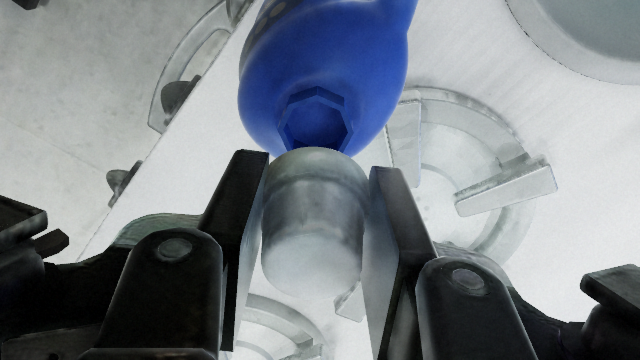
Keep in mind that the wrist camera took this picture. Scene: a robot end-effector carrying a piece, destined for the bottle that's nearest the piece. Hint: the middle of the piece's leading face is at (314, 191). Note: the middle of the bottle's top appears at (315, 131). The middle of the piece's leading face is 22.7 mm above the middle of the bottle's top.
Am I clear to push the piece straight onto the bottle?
No. Swing the piece's rear end 5° nearer to the camera, pivoting on its leading end. Shift the piece 0.8 mm to the left and 3.7 mm nearer to the camera. Then push it straight on.
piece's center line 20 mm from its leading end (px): (312, 255)
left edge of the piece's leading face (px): (259, 188)
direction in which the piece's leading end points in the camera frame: [0.01, -0.59, 0.81]
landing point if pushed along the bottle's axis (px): (317, 144)
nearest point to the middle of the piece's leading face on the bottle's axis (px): (312, 176)
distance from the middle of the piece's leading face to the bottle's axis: 3.8 mm
